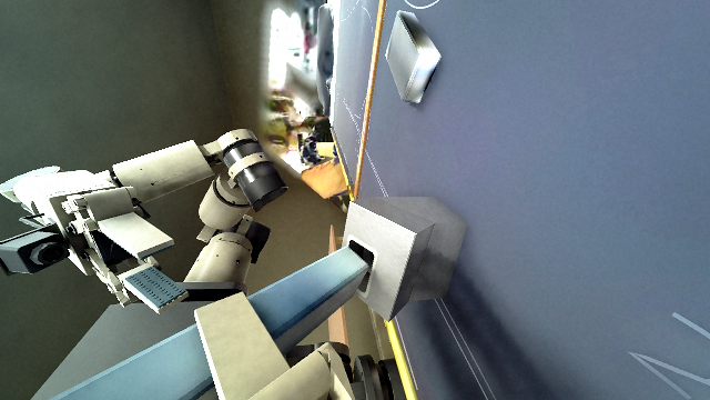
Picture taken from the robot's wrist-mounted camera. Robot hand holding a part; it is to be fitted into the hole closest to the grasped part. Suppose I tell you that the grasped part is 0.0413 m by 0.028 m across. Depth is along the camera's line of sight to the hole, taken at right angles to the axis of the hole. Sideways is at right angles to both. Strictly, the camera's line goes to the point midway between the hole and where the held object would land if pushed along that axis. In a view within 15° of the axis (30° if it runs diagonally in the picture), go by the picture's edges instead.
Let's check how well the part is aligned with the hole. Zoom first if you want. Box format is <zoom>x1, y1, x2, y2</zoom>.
<zoom>80, 40, 440, 400</zoom>
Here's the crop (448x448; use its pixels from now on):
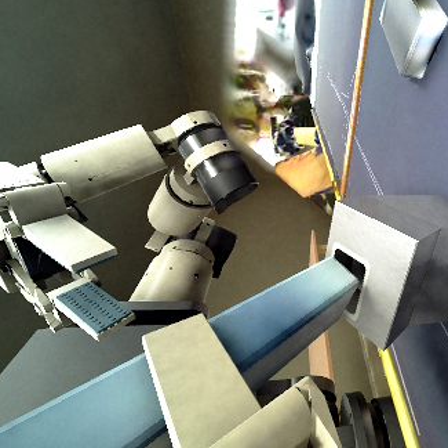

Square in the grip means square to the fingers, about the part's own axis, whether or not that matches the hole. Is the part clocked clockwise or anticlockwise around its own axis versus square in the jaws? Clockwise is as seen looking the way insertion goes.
clockwise

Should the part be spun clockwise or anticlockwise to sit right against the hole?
anticlockwise

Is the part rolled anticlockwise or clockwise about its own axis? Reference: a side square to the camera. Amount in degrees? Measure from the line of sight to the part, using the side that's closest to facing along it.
anticlockwise, 21°

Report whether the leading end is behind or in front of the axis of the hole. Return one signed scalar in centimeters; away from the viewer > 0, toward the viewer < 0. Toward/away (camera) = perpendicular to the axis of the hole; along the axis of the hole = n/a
0.61

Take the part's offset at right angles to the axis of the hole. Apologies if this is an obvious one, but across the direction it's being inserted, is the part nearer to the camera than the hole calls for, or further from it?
further

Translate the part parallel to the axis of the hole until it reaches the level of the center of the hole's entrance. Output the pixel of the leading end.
(340, 284)

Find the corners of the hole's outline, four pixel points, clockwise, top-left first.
(335, 246), (367, 266), (354, 316), (326, 294)

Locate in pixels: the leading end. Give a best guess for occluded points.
(336, 286)

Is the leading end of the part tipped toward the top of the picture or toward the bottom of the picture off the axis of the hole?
up

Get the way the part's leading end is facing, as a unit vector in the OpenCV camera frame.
[0.59, -0.15, 0.79]

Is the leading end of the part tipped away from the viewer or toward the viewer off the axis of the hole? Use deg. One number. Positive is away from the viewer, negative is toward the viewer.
4

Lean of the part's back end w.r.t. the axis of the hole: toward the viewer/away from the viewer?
toward

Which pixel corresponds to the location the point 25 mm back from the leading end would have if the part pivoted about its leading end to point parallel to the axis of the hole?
(310, 301)

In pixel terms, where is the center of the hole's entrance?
(345, 281)
